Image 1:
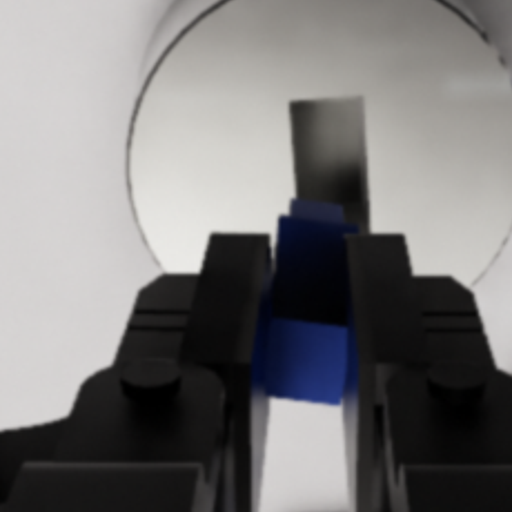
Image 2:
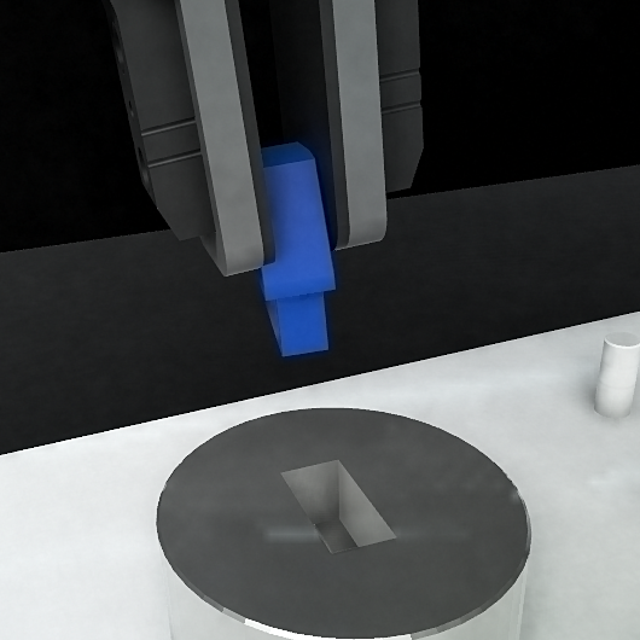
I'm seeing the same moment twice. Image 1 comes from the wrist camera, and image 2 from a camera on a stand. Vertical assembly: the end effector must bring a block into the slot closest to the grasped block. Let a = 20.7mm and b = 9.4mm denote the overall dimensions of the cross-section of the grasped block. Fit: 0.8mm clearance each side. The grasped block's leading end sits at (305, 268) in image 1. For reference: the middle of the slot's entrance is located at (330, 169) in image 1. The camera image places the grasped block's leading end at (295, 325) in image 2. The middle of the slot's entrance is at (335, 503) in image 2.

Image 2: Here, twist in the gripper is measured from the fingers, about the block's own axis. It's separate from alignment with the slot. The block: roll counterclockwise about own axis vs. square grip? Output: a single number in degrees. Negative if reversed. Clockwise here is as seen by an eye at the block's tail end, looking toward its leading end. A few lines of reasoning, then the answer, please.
Across its leading end, its midline runs from (273, 328) to (316, 321)
Square in the fingers, that would run from (273, 330) to (316, 320)
So it's rolled about 8° clockwise
So: -8

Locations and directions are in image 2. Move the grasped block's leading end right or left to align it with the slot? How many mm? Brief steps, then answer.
Leading end at (295, 325), slot at (335, 503)
Gap along the axis ≈ 34.8 mm
Pushed straight in, it lands at (301, 509)
Its miss has a component of 34.1 px left
Scale that way ≈ 6.1 px/mm
Offset = 34.1 / 6.1 = 5.6 mm
So: Right, 5.6 mm

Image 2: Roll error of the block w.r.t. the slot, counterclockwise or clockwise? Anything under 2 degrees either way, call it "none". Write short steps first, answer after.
Across its leading end, its midline runs from (273, 328) to (316, 321)
Matched to the slot, that would run from (274, 330) to (315, 319)
So it's rolled about 12° clockwise
So: Clockwise

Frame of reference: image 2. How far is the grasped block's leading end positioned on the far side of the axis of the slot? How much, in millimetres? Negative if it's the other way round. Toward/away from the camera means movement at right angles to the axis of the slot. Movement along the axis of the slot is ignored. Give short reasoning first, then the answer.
Image 2: leading end at (295, 325), slot at (335, 503)
Image 1: leading end at (305, 268), slot at (330, 169)
Let g be the gap along the axis, d the offset away from image 2's camera, and s the offset to the right in image 2
s ≈ -5.6 mm
In image 2 it looks 25.9 mm out along the axis: 0.78 g + 0.63 d + 0.01 s = 25.9
In image 1 it looks 11.4 mm out along the axis: 0.36 g - 0.8 d + 0.47 s = 11.4
Solving: g = 34.8 mm, d = -1.9 mm
So: -1.9

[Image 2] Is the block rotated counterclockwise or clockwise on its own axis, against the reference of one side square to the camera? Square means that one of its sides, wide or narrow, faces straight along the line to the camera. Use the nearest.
Counterclockwise
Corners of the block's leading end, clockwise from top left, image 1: (290, 197), (342, 205), (320, 335), (270, 329)
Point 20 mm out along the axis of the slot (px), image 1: (342, 221)
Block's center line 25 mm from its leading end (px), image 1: (306, 358)
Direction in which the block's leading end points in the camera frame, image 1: [-0.04, -0.33, 0.94]
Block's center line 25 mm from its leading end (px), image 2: (277, 162)
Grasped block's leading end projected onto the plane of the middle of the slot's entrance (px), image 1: (291, 170)
